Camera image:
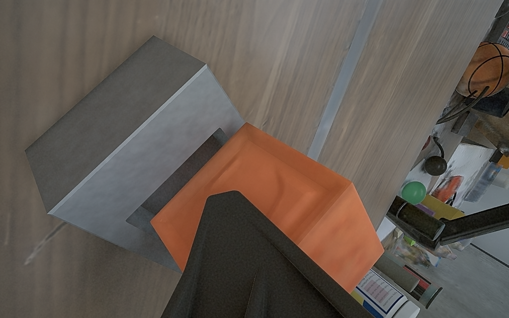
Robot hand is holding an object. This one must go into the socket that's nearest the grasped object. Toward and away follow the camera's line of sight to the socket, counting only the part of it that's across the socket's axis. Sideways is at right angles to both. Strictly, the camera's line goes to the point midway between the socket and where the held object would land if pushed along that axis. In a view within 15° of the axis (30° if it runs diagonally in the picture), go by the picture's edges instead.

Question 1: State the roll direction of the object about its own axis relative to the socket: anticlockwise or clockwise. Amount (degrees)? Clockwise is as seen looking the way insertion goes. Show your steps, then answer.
Across its leading end, its midline runs from [190, 248] to [273, 158]
Matched to the socket, that would run from [190, 247] to [273, 159]
So it's rolled about 0°
So: 0°
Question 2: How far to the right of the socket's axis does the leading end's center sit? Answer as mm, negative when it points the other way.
8.3
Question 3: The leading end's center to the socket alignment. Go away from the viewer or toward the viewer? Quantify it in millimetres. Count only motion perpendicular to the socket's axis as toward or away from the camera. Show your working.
Leading end at [233, 202], socket at [206, 200]
Gap along the axis ≈ 15.9 mm
Pushed straight in, it lands at [214, 183]
Its miss has a component of 6.3 px toward the viewer
Scale that way ≈ 1.37 px/mm
Offset = 6.3 / 1.37 = 4.6 mm
So: away, 4.6 mm
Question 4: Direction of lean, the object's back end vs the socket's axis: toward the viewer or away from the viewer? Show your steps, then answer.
If it were straight, the object would be seen about 53° from end-on
It's seen about 47° from end-on
Its back end leans 53 - 47 = 6° toward the viewer, so its leading end points away from the viewer
So: toward
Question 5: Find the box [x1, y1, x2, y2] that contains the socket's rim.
[124, 126, 265, 259]
